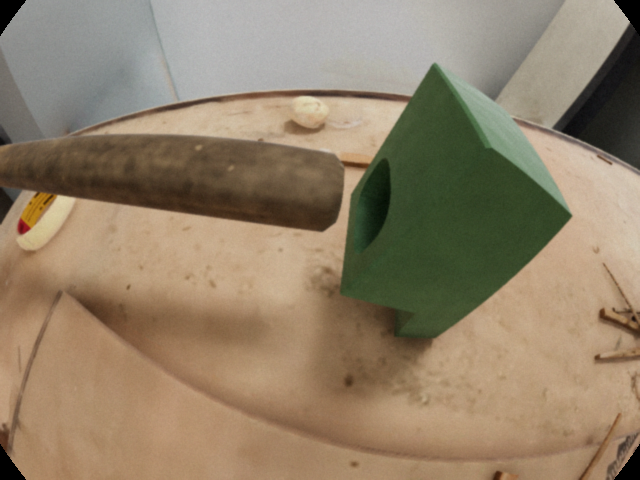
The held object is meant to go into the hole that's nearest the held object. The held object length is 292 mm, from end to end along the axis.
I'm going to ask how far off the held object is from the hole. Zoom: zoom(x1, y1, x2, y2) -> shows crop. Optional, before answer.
zoom(80, 0, 450, 370)
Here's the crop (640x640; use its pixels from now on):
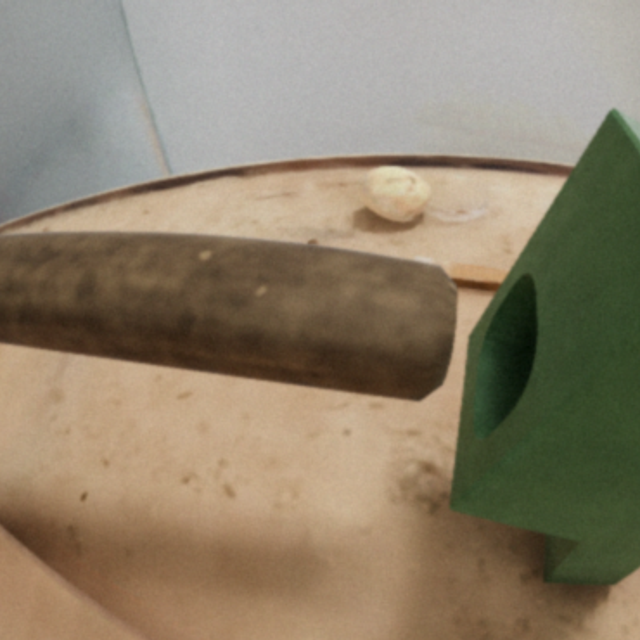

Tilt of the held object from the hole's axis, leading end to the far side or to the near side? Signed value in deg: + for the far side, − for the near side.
-4.1

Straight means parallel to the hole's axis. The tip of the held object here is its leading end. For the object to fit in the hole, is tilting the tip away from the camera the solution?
Yes
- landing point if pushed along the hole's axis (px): [502, 354]

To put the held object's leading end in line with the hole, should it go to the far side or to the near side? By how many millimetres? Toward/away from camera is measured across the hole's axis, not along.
near side, 0.4 mm
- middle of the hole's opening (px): [503, 353]

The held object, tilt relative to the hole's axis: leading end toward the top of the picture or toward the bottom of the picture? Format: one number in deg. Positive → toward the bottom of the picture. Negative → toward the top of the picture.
-9.7

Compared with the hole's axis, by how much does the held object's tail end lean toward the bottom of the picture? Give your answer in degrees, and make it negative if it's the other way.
9.7
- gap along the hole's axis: 10.2 mm
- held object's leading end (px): [448, 334]
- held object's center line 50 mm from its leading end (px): [177, 298]
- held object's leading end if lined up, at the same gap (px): [449, 333]
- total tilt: 10.6°
